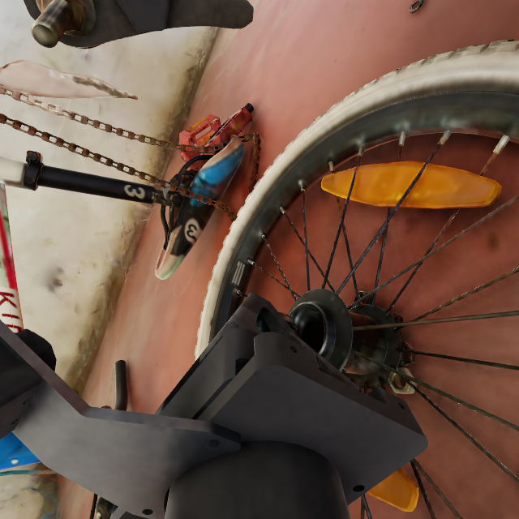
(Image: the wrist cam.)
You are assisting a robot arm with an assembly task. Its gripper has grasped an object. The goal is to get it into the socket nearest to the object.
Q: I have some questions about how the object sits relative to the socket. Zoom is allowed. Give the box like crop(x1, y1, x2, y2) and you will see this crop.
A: crop(210, 250, 340, 380)
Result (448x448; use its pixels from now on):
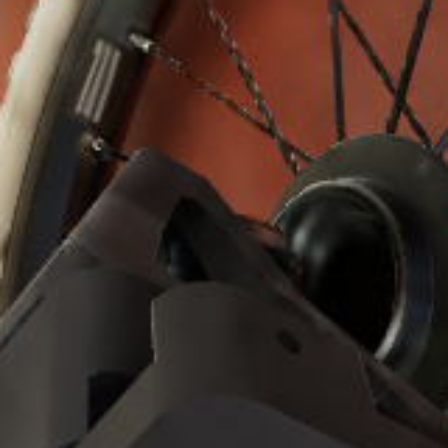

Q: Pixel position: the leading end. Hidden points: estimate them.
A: (258, 283)

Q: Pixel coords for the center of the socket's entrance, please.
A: (320, 285)

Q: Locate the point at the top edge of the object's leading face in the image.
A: (268, 222)

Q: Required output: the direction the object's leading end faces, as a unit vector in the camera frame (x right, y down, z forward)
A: [0.73, 0.27, 0.63]

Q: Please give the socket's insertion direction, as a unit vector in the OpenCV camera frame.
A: [0.80, 0.27, 0.54]

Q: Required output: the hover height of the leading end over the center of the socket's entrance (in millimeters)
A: 2.9

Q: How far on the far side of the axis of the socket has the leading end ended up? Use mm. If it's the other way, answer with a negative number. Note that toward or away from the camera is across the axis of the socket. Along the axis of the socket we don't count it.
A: 13.4

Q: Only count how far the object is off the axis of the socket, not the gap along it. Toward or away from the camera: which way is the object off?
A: Away from the camera

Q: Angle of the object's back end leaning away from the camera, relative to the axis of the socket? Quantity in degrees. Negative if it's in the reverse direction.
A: -6

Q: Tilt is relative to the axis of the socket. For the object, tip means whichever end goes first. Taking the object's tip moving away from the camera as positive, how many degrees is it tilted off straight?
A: 6°
